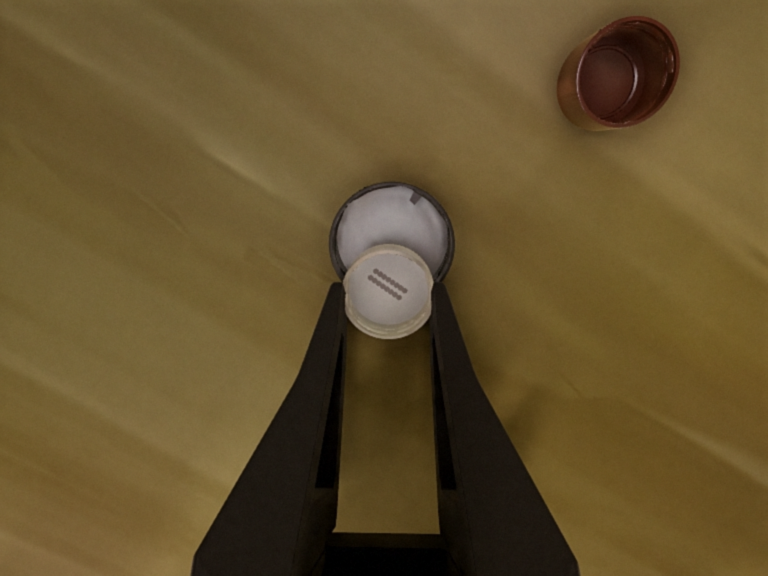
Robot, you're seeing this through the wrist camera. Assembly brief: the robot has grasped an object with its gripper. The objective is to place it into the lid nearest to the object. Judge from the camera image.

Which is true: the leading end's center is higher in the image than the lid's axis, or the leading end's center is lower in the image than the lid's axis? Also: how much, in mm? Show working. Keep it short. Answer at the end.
Leading end at (388, 286), lid at (391, 246)
Gap along the axis ≈ 2.2 mm
Pushed straight in, it lands at (388, 284)
Its miss has a component of 37.4 px toward the bottom of the picture
Scale that way ≈ 2.8 px/mm
Offset = 37.4 / 2.8 = 13.4 mm
Answer: Lower, 13.4 mm
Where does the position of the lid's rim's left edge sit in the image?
(331, 246)
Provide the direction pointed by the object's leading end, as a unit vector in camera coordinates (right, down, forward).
[0.03, -0.30, 0.95]
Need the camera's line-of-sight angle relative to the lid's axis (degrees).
12 degrees
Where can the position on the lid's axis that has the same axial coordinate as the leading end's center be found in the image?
(391, 248)
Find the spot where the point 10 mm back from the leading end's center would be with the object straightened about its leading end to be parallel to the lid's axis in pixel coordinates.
(388, 295)
